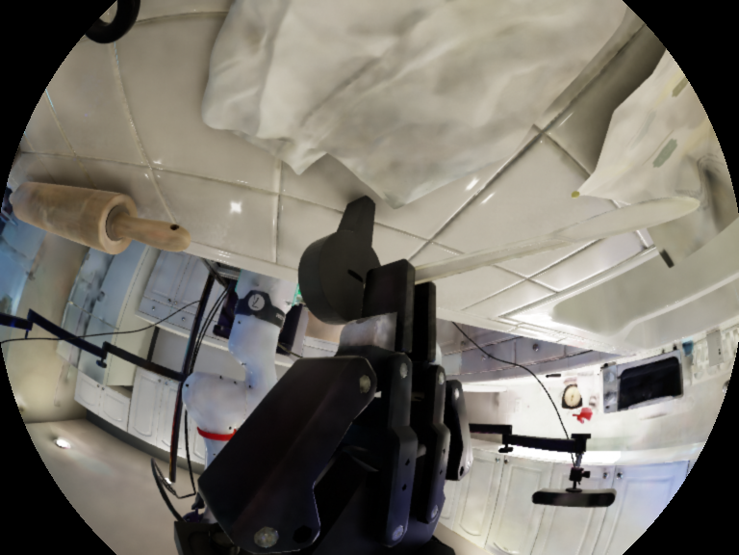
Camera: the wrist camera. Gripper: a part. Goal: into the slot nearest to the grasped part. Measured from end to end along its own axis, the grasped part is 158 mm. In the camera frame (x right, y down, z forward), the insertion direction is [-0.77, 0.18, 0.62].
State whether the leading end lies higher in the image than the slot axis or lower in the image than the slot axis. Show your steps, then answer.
Leading end at [365, 288], slot at [355, 275]
Gap along the axis ≈ 2.2 mm
Pushed straight in, it lands at [361, 288]
Its miss has a component of 14.1 px toward the bottom of the picture
Scale that way ≈ 1.99 px/mm
Offset = 14.1 / 1.99 = 7.1 mm
Final answer: lower
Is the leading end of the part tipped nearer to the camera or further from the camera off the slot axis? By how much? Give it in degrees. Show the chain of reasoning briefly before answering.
If it were straight, the part would be seen about 50° from end-on
It's seen about 50° from end-on
Its back end leans 50 - 50 = 0°
Final answer: 0°
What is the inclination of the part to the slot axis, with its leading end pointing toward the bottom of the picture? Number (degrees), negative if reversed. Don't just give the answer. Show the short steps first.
Leading end at [365, 288]
50 mm back along its center line: [459, 265]
If it were straight, that would be at [460, 268]
The difference has a component of 3.2 px toward the top of the picture
At about 2.52 px/mm, that's 3.2 / 2.52 = 1.3 mm
Its back end leans asin(1.3 / 50) = 1° that way, so its leading end points toward the bottom of the picture
Final answer: 1
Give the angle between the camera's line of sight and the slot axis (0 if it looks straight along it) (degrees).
49°
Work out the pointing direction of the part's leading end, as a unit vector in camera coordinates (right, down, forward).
[-0.76, 0.20, 0.62]
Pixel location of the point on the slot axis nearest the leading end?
[359, 274]
